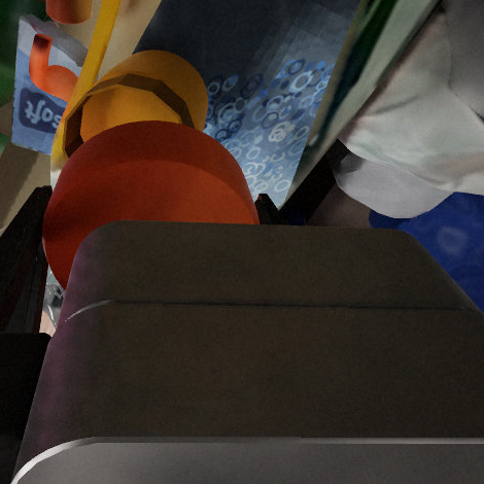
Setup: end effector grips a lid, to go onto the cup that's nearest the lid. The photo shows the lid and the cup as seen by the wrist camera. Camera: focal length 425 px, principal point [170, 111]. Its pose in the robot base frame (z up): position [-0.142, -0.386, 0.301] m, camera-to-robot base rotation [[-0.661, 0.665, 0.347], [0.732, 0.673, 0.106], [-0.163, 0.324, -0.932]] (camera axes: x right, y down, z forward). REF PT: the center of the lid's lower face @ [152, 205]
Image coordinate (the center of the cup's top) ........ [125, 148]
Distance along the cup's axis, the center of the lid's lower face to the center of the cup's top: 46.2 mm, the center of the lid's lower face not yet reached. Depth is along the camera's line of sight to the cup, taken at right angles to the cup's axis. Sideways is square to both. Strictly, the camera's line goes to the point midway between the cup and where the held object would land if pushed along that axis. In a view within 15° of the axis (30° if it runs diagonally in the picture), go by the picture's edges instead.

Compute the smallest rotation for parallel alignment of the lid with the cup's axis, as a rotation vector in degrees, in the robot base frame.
[12, 4, 0]

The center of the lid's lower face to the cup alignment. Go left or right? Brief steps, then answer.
Leading end at [152, 205], cup at [125, 148]
Gap along the axis ≈ 46.2 mm
Pushed straight on, it lands at [172, 153]
Its miss has a component of 44.3 px right
Scale that way ≈ 2.12 px/mm
Offset = 44.3 / 2.12 = 20.9 mm
Answer: Left

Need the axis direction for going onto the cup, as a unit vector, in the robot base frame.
[0.00, 0.00, -1.00]

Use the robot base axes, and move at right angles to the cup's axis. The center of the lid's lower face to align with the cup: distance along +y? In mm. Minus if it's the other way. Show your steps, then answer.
Move right ≈ -20.9 mm, along [-0.28, 0.96, 0.00]
Move farther from the camera ≈ 9.4 mm, along [0.96, 0.28, 0.00]
y: -20.9 × 0.96 + 9.4 × 0.28 = -17.4 mm
Answer: -17.4

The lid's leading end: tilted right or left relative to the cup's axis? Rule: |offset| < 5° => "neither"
Left

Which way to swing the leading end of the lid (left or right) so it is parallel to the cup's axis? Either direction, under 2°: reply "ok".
Right

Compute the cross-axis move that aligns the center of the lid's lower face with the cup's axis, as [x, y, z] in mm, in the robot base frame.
[14.9, -17.4, 0.0]

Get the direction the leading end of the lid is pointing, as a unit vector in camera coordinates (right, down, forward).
[-0.03, -0.41, 0.91]

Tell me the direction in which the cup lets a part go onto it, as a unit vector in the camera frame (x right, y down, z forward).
[0.16, -0.32, 0.93]
